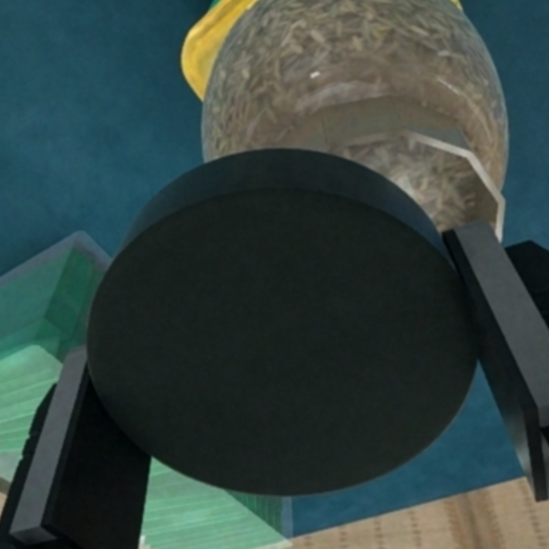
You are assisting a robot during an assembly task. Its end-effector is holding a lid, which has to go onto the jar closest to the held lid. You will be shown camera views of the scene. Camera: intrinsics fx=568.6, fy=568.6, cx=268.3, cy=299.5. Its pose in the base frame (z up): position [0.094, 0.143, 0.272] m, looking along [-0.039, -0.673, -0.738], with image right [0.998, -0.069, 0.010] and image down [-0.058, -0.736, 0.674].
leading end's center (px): (281, 307)
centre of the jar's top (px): (374, 250)
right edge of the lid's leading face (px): (451, 285)
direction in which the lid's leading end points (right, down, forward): [0.03, -0.56, 0.83]
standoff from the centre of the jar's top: 22 mm
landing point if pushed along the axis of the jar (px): (278, 239)
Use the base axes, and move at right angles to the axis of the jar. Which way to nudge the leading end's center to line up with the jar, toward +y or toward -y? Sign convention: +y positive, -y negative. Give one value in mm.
-5
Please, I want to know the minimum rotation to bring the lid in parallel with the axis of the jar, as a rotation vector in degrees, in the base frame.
[9, 2, 0]
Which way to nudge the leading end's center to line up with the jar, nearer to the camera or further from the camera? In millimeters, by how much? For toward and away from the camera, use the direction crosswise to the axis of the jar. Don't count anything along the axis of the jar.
7 mm further
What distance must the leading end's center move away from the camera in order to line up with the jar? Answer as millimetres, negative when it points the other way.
7
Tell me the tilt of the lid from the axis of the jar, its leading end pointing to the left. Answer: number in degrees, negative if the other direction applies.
-1
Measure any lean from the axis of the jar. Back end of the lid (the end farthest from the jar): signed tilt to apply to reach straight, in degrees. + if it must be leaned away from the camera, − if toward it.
9°
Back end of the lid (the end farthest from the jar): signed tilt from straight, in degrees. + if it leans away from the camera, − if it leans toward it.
-9°
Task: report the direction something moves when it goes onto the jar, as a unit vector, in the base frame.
[0.00, 0.00, -1.00]
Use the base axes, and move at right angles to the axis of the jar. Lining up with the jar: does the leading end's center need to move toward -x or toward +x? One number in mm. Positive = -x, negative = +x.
-21
